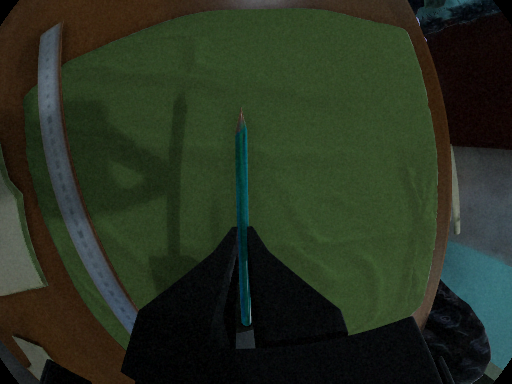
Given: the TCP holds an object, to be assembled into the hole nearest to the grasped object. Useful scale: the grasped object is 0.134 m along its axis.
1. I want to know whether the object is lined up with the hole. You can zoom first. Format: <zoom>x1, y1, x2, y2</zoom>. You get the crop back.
<zoom>200, 260, 300, 360</zoom>
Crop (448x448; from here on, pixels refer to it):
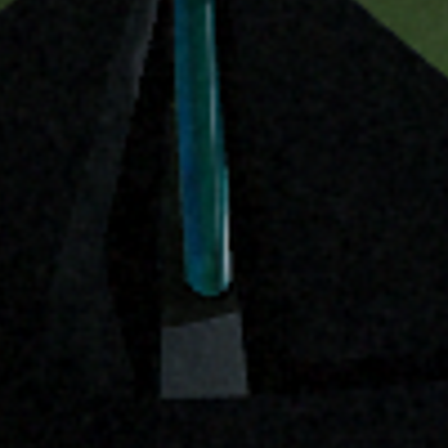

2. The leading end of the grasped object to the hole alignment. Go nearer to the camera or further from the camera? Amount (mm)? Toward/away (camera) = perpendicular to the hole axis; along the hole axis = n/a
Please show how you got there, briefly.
Leading end at [208, 281], hole at [210, 282]
Gap along the axis ≈ 2.7 mm
Pushed straight in, it lands at [208, 294]
Its miss has a component of 11.5 px nearer to the camera
Scale that way ≈ 4.48 px/mm
Offset = 11.5 / 4.48 = 2.6 mm
=> 2.6 mm further

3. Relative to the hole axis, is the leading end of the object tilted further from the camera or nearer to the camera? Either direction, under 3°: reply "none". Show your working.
Leading end at [208, 281]
30 mm back along its center line: [200, 115]
If it were straight, that would be at [199, 126]
The difference has a component of 11.9 px further from the camera
At about 4.25 px/mm, that's 11.9 / 4.25 = 2.8 mm
Its tail end leans asin(2.8 / 30) = 5° that way, so its leading end points nearer to the camera
=> nearer

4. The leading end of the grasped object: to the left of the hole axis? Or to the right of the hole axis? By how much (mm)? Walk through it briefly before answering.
Leading end at [208, 281], hole at [210, 282]
Gap along the axis ≈ 2.7 mm
Pushed straight in, it lands at [208, 294]
Its miss has a component of 1.8 px to the left
Scale that way ≈ 6.67 px/mm
Offset = 1.8 / 6.67 = 0.3 mm
=> 0.3 mm left

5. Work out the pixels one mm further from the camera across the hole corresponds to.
4.4

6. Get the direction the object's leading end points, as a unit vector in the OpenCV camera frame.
[0.02, 1.00, 0.08]

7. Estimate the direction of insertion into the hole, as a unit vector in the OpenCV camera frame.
[0.02, 0.99, 0.17]
